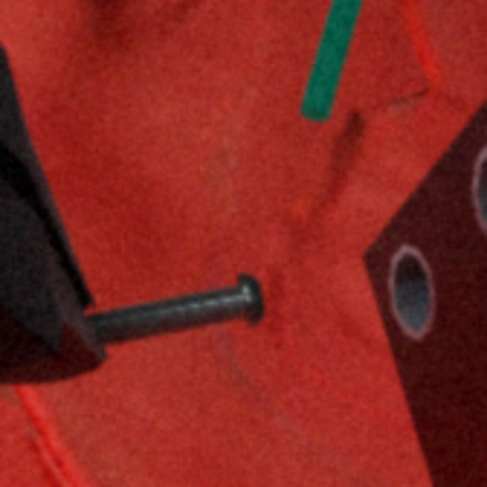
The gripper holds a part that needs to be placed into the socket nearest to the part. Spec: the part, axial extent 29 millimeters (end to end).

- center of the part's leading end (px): (263,296)
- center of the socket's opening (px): (411,292)
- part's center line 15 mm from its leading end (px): (131,323)
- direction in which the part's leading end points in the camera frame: [0.94, -0.18, 0.29]
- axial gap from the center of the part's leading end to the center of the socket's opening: 1.90 cm
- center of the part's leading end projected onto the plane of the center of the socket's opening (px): (408,279)
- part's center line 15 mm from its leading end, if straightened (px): (134,312)
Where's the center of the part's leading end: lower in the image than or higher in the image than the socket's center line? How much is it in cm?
higher, 0.16 cm
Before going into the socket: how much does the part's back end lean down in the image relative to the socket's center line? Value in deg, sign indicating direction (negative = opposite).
+5
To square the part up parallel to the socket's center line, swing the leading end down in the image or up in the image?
down
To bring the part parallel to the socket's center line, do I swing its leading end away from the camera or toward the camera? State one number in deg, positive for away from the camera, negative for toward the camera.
+14
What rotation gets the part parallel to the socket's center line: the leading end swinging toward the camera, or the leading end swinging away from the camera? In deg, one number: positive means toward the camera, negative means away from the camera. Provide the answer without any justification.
-14
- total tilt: 15°
